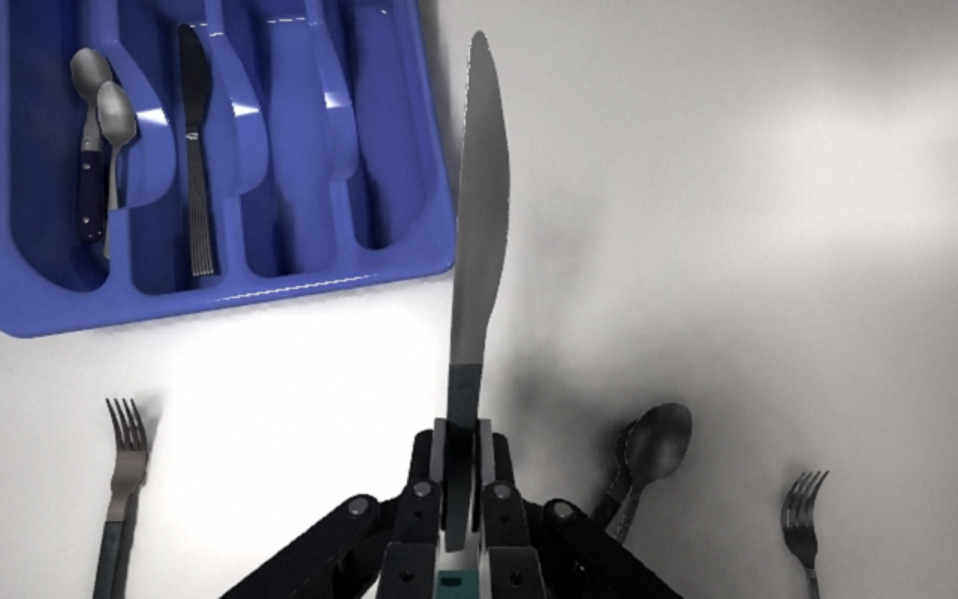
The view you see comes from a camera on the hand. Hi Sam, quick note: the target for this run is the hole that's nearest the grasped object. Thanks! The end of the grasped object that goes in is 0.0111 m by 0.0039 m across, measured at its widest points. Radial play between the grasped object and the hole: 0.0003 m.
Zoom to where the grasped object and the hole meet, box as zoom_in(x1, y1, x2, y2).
zoom_in(370, 449, 520, 599)
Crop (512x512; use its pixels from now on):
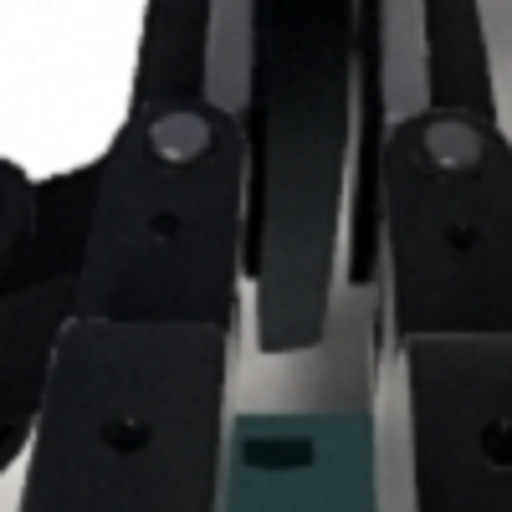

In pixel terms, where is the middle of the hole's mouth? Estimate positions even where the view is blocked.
(278, 453)

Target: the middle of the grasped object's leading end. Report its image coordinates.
(289, 344)

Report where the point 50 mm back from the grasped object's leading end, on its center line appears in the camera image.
(306, 102)

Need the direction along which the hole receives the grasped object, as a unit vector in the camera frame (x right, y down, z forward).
[-0.06, 0.90, 0.43]

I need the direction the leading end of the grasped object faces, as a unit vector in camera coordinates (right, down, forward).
[-0.07, 0.91, 0.40]

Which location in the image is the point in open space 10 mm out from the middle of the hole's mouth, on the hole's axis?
(280, 416)

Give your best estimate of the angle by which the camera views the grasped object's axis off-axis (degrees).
32°

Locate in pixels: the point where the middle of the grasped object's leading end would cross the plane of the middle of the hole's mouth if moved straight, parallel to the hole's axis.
(282, 458)

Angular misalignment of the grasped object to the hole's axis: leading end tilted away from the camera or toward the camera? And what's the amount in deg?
Toward, 2°

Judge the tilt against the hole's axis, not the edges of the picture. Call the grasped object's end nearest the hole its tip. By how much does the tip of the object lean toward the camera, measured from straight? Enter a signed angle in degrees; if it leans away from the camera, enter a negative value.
2°

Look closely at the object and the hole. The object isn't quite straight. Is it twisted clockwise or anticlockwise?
anticlockwise
